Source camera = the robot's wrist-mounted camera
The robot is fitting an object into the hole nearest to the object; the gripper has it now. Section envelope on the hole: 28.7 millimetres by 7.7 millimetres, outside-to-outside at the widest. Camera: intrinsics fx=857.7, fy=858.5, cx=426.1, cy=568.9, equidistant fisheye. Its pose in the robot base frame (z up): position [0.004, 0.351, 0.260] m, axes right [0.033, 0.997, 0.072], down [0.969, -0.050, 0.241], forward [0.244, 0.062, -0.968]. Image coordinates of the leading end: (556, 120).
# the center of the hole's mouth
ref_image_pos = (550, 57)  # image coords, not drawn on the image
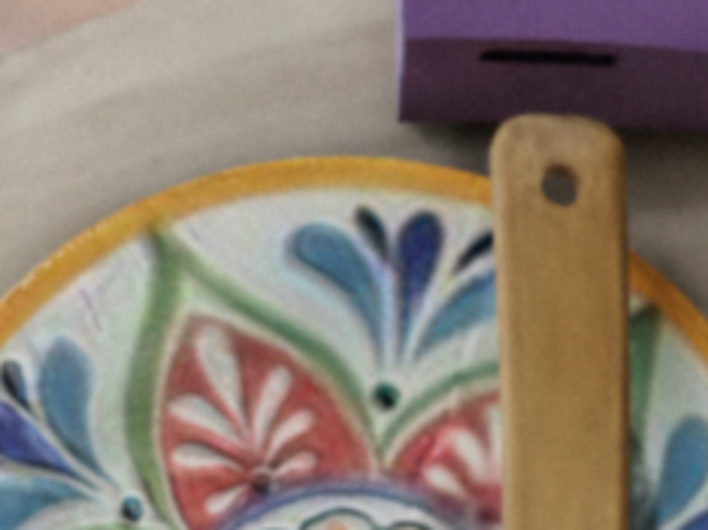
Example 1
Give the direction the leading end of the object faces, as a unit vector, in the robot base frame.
[-0.99, 0.04, -0.14]
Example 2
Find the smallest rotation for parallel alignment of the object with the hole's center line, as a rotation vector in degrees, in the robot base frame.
[0, 8, 3]
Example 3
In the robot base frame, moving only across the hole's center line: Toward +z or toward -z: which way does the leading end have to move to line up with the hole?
-z
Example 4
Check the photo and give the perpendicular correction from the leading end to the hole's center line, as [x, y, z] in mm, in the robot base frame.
[0.0, 0.2, -2.7]
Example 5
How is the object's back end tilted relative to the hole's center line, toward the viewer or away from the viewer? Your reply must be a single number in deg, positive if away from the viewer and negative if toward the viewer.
-8
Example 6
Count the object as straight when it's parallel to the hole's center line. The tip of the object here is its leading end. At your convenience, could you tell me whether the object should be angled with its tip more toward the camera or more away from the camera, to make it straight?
Toward
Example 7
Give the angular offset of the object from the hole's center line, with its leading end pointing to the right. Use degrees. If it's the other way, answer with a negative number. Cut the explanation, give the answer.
1
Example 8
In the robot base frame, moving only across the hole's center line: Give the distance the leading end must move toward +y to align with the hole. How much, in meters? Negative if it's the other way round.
0.0002
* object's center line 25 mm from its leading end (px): (559, 236)
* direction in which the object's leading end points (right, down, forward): [0.00, -0.99, -0.10]
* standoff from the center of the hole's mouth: 0.0149 m
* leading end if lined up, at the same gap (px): (554, 124)
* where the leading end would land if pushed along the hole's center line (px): (552, 53)
